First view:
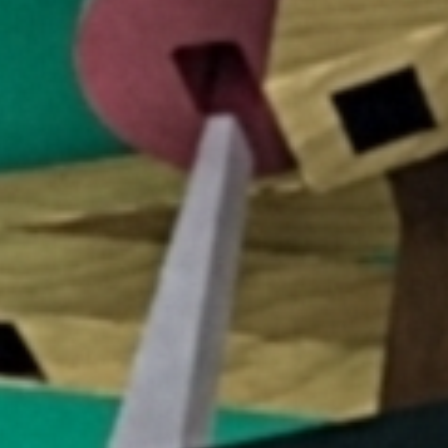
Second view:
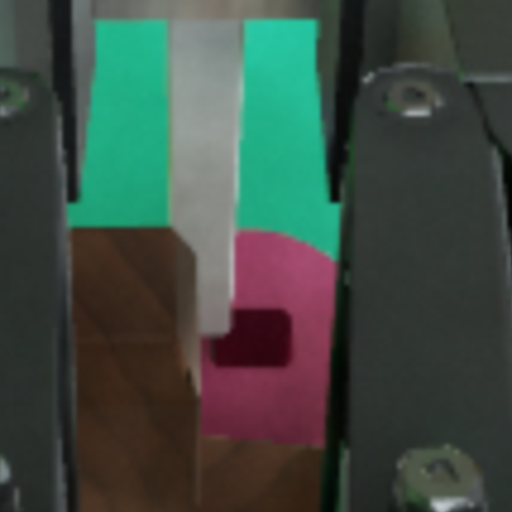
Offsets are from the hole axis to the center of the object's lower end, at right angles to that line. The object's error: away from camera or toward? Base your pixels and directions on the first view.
Away from the camera.
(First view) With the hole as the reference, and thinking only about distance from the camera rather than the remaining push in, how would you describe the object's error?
Further from the camera than the target
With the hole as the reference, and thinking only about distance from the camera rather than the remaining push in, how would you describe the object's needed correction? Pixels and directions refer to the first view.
Closer to the camera
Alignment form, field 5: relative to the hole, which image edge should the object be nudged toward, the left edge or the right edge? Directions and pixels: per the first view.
Left edge
